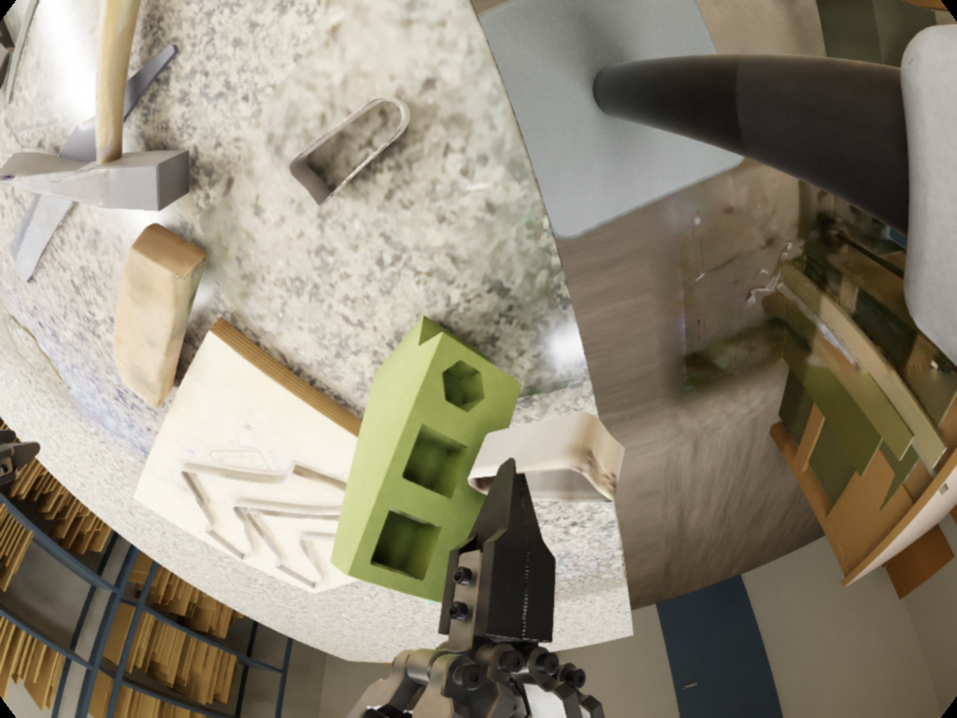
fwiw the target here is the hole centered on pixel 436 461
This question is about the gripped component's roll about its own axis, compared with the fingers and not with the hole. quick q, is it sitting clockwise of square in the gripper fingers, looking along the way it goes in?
yes
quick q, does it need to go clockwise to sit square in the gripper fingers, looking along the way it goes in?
no
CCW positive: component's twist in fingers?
-7°
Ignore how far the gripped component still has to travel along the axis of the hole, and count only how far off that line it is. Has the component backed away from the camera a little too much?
Yes
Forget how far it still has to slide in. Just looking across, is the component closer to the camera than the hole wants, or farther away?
farther away
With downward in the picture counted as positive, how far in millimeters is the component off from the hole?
+3 mm
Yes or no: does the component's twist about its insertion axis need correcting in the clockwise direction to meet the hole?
No
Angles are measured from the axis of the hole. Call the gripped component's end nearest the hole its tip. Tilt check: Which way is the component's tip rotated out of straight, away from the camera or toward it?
The tip is rotated 7° toward the camera.
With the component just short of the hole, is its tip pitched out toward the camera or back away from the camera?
Out toward the camera
